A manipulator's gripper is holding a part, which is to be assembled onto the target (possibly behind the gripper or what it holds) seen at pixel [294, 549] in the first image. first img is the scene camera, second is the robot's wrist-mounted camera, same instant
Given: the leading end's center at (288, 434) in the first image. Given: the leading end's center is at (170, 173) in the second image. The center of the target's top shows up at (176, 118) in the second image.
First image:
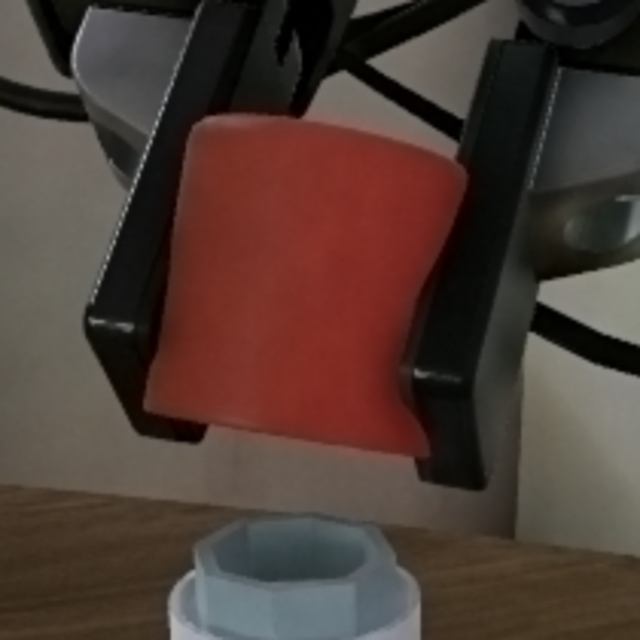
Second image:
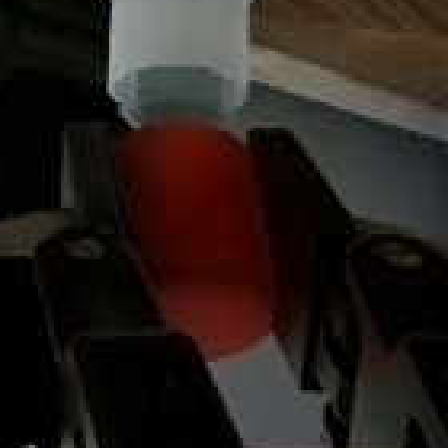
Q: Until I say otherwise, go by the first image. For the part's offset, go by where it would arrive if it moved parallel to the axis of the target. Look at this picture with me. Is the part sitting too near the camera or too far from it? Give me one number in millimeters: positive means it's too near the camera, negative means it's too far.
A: -2.4 mm
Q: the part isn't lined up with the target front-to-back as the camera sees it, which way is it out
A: back, away from the camera
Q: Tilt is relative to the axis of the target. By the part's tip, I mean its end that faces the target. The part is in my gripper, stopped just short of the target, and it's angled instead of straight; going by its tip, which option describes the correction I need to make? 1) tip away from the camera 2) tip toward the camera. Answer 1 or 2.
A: 1
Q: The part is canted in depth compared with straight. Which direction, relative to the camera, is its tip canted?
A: Toward the camera
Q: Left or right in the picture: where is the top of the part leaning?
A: Right
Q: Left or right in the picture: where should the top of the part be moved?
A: Left
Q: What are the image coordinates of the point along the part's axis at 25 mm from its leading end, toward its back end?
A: (332, 163)
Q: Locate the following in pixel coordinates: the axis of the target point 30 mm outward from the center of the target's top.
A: (284, 228)
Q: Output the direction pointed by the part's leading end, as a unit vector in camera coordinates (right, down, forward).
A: [-0.17, 0.98, 0.05]
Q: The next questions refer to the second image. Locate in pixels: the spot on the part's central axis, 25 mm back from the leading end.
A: (190, 314)
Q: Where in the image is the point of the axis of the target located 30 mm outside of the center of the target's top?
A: (171, 301)
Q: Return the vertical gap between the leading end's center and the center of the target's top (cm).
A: 1.04 cm
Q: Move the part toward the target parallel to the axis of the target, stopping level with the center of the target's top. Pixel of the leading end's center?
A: (172, 112)
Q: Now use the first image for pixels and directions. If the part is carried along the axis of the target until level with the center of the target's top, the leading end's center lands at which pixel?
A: (291, 539)
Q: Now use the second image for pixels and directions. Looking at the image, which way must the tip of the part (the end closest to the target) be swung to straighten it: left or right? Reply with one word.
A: right
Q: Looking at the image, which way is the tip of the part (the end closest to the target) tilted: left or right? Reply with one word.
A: left
